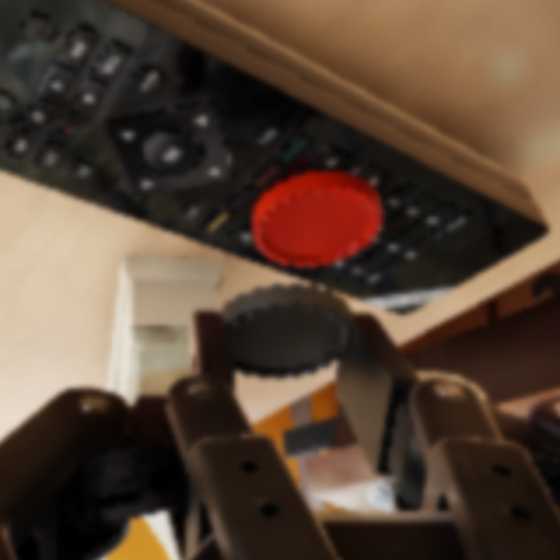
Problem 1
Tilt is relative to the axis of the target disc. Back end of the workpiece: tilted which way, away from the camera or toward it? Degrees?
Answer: Toward the camera, 4.2°

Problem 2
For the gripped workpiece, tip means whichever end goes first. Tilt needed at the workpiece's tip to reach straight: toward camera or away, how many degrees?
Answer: Toward, 4.2°

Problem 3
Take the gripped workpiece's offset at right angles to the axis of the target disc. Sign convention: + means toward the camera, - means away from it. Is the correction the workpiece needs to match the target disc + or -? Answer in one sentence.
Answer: The correction is -.

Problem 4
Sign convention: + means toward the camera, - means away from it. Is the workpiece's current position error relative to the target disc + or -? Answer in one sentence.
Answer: The error is +.

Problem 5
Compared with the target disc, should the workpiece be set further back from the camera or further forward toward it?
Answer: Further back

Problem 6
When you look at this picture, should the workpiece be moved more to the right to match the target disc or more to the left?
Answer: right
